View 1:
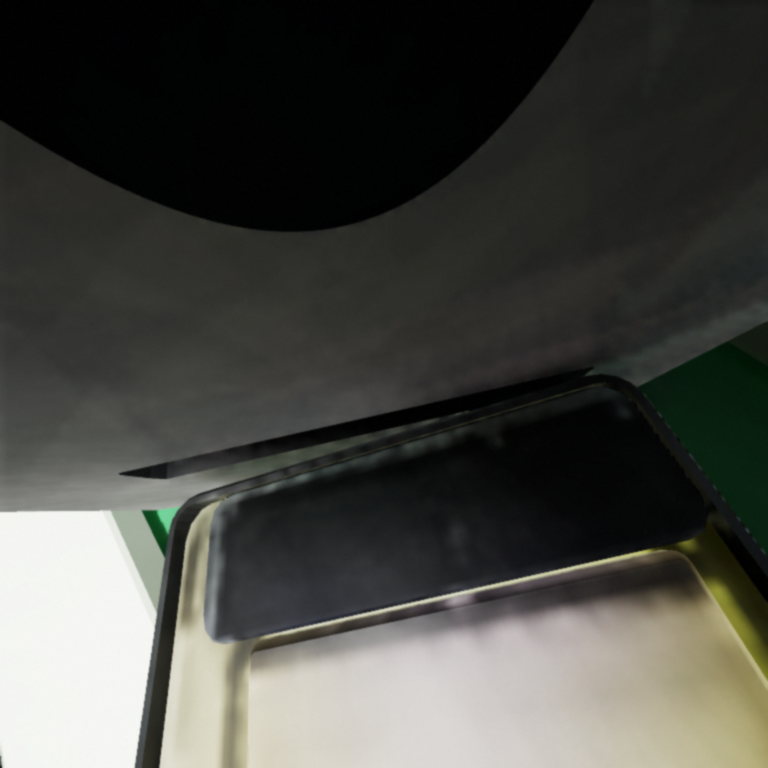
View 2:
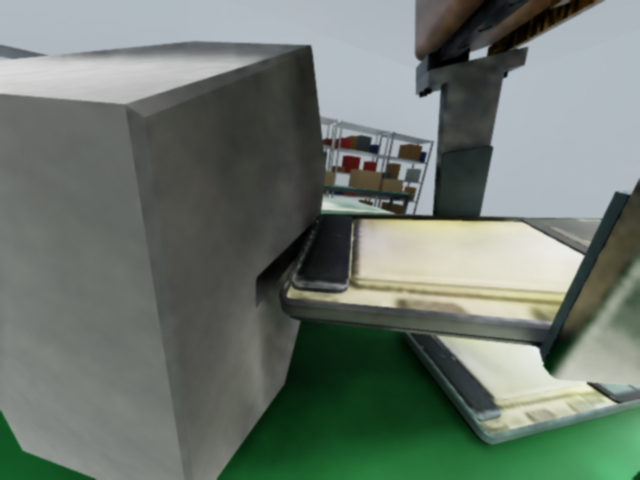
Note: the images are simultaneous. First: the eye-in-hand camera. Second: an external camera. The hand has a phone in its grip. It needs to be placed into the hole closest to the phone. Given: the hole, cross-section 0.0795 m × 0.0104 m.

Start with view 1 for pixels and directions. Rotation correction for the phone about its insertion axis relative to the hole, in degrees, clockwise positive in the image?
+11

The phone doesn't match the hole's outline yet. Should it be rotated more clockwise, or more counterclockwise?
It should be rotated more clockwise.

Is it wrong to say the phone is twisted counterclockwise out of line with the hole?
No

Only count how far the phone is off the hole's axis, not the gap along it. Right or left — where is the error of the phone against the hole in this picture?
Right

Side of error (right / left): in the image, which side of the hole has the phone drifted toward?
Right

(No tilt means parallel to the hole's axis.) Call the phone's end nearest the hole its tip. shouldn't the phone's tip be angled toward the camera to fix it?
yes
